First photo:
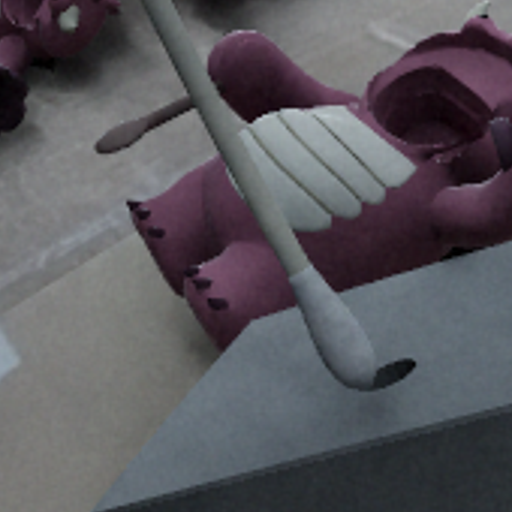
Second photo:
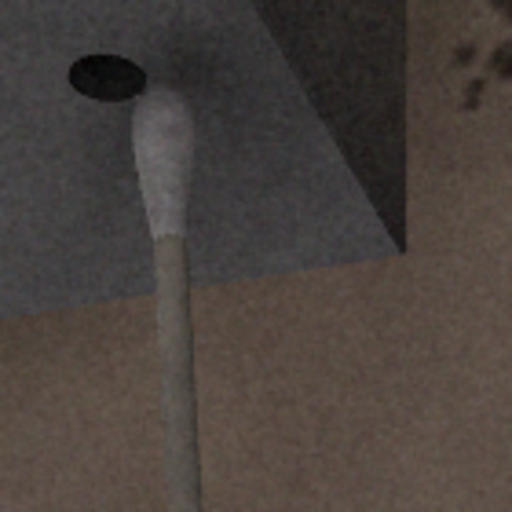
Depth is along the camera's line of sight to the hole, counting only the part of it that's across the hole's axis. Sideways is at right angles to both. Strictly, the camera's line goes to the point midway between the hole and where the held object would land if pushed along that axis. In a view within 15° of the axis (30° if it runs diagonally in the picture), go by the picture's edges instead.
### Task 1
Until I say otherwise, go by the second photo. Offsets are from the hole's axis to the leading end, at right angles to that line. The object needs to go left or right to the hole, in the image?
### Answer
Left
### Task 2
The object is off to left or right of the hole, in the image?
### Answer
Right
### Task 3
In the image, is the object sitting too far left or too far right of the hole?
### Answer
Right
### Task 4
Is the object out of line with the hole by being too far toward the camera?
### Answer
Yes
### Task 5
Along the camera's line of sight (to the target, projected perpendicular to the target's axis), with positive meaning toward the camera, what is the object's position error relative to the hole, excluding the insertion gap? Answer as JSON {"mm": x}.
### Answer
{"mm": 1.9}
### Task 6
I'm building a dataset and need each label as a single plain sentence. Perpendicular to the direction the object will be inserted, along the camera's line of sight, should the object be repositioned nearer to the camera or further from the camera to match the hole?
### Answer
It should be repositioned further from the camera.
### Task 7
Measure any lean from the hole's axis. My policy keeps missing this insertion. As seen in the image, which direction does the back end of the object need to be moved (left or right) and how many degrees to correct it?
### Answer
Left, 6 degrees
